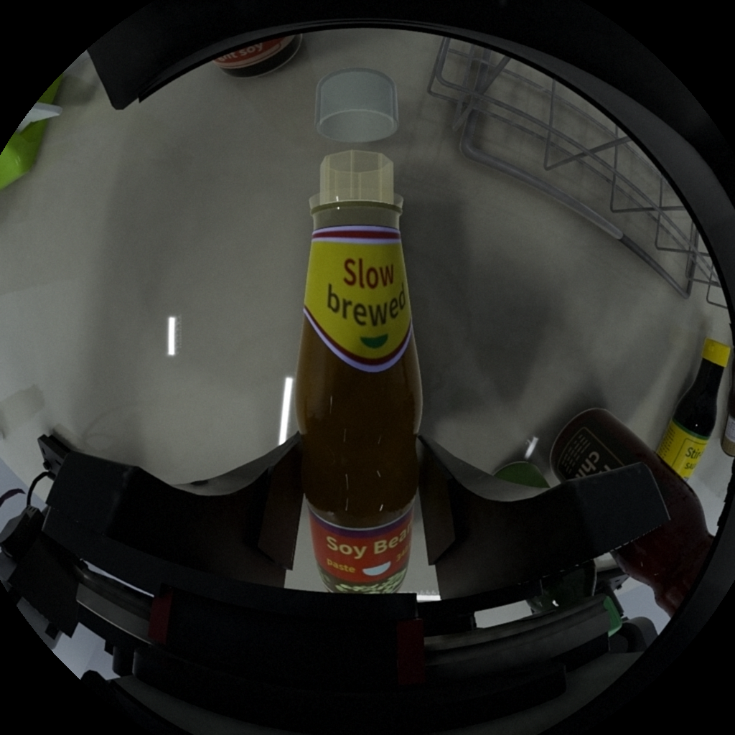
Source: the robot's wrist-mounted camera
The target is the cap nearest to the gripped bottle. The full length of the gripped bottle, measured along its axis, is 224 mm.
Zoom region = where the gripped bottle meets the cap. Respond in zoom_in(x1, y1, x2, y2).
zoom_in(220, 60, 560, 400)
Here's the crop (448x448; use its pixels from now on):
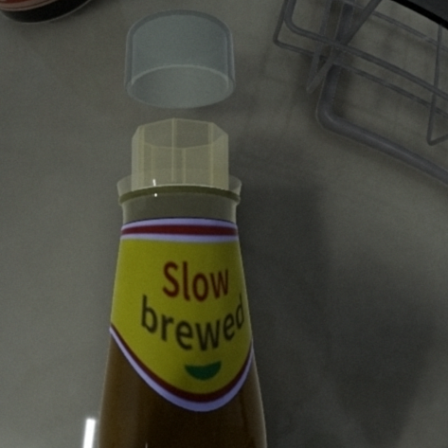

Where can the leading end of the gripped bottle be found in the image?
(179, 135)

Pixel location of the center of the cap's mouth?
(179, 88)

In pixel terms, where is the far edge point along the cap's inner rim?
(179, 106)

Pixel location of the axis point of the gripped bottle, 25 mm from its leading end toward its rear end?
(179, 219)

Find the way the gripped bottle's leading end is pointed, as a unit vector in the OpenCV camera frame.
[0.00, -0.94, -0.33]

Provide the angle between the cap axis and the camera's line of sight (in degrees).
62.8

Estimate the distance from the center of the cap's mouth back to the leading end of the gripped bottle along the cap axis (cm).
1.7

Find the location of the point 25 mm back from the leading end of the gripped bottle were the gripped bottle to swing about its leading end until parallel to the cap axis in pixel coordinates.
(180, 219)

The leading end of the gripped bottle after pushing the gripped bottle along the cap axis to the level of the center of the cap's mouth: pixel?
(179, 84)

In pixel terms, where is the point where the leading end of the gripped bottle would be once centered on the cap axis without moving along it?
(180, 138)

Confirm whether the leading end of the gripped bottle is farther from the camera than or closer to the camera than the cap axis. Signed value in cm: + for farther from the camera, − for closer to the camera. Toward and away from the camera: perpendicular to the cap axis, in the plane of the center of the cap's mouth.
-0.3

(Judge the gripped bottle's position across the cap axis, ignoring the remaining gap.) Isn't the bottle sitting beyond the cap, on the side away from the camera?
No

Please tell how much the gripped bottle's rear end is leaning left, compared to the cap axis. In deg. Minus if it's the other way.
0.6

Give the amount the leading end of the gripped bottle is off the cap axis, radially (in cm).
0.3
